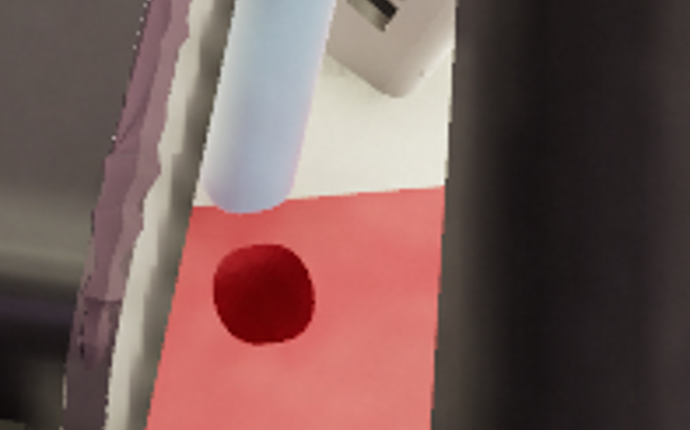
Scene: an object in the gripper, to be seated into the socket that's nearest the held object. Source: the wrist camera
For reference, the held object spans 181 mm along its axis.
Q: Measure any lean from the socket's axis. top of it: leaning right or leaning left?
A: left
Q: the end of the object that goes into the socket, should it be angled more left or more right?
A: left
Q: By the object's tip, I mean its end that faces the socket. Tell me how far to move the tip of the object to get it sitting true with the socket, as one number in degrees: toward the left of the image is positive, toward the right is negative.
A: 7°
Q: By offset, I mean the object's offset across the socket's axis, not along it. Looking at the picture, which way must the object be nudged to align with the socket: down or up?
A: Down
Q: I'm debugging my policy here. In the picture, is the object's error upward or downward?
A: Upward
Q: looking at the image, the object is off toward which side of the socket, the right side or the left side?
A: the left side
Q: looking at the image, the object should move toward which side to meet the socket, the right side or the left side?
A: the right side
